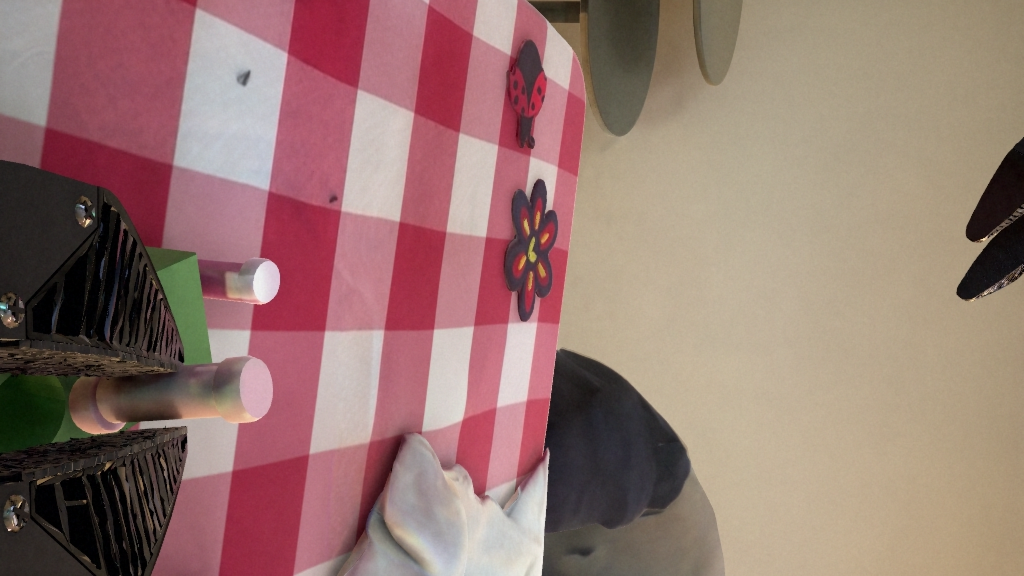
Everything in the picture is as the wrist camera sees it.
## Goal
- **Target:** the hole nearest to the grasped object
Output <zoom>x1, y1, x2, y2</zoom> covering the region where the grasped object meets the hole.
<zoom>0, 230, 320, 550</zoom>
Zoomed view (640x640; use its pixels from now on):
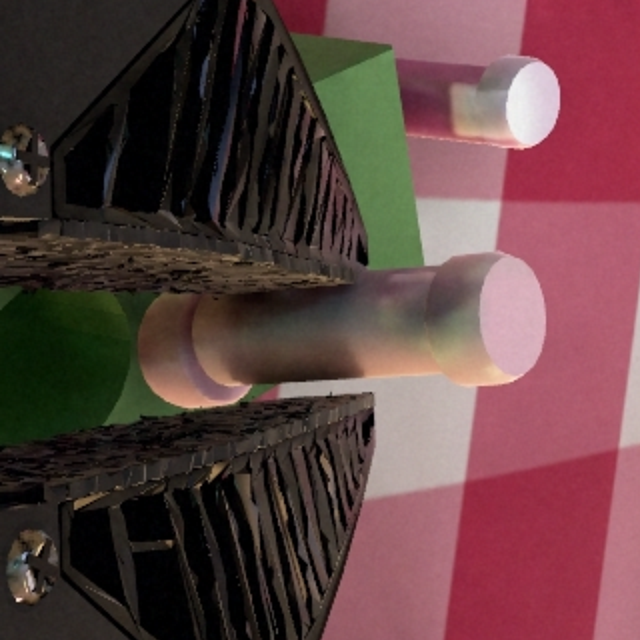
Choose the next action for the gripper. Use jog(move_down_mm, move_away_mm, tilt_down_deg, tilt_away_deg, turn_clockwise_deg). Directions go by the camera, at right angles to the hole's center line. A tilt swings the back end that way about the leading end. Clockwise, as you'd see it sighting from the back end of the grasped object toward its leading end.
jog(4.3, -10.5, 13, -1, 0)
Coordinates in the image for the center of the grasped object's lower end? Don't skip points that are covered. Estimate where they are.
(178, 346)
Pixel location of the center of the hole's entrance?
(56, 366)
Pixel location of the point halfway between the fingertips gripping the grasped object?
(328, 343)
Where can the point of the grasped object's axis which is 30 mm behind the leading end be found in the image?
(430, 326)
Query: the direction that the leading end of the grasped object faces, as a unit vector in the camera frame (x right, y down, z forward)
[-0.95, 0.10, 0.31]
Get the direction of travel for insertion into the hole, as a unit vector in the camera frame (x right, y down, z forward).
[-0.92, -0.11, 0.38]
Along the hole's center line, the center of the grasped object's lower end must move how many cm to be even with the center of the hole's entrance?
0.38 cm
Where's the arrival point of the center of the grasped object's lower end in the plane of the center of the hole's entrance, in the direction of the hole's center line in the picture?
(150, 340)
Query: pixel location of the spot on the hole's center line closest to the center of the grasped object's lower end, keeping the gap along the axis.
(85, 372)
